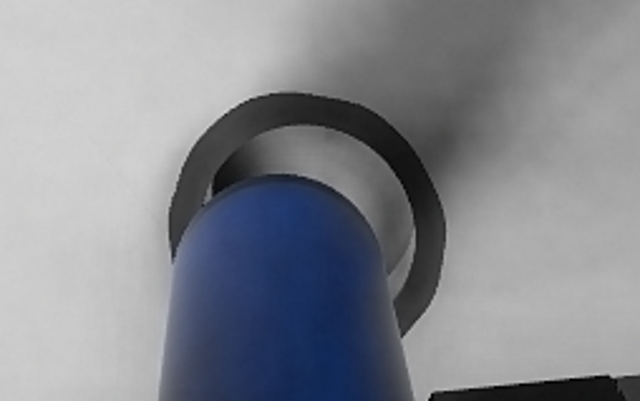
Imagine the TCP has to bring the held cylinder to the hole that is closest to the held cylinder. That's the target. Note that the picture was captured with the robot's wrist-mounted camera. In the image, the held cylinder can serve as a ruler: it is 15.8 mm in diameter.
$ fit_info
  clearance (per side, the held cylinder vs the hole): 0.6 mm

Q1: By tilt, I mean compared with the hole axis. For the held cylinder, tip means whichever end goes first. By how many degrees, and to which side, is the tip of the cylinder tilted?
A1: 7° to the left
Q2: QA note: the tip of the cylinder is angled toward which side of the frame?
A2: Left
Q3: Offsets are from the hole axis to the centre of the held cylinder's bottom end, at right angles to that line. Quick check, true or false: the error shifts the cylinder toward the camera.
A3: False
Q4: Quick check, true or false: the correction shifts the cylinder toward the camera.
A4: True
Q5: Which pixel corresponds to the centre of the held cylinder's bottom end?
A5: (278, 278)
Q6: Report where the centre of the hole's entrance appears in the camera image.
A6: (306, 234)
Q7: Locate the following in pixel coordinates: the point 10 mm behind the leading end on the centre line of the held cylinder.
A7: (281, 340)
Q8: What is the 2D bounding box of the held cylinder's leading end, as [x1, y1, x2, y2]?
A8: [172, 171, 384, 386]
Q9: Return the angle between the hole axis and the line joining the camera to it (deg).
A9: 21
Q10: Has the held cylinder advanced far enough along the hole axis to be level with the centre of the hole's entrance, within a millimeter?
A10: no
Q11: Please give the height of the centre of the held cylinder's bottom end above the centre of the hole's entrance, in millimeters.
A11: 7.4
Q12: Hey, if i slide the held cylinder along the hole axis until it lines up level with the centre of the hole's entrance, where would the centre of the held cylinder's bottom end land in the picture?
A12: (288, 240)
